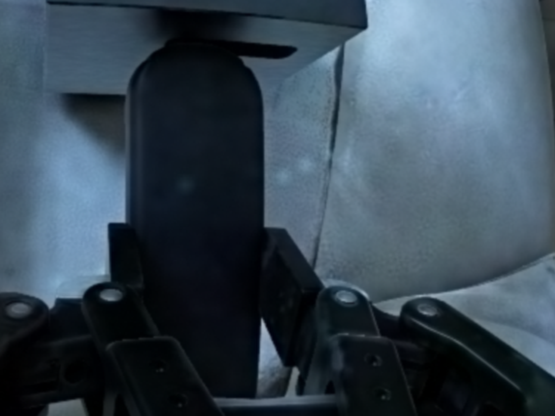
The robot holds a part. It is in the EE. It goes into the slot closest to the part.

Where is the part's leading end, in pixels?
[193, 45]
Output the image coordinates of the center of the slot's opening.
[230, 48]
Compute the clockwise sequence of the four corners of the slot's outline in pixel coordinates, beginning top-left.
[169, 36], [302, 47], [284, 59], [160, 51]
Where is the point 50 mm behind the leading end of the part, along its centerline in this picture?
[194, 226]
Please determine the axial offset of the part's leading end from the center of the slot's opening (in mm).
0.7 mm
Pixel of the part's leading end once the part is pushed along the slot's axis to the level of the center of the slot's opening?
[193, 43]
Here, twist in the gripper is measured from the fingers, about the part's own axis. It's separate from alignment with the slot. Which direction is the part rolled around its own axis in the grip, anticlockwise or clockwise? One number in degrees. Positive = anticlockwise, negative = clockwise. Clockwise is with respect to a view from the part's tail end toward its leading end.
-6
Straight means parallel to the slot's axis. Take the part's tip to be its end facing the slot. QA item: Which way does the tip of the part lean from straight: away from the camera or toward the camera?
The tip leans 3° toward the camera.
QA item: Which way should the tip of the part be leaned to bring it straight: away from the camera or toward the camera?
The tip should be leaned 3° away from the camera.
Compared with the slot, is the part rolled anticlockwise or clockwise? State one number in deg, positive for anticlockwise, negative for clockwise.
-3
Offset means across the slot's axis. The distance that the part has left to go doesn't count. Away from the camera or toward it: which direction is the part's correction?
Away from the camera.
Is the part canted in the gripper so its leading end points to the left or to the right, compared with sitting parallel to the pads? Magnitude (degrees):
left, 2°
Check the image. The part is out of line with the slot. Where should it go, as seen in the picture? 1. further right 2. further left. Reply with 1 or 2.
1
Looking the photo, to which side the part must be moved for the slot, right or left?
Right
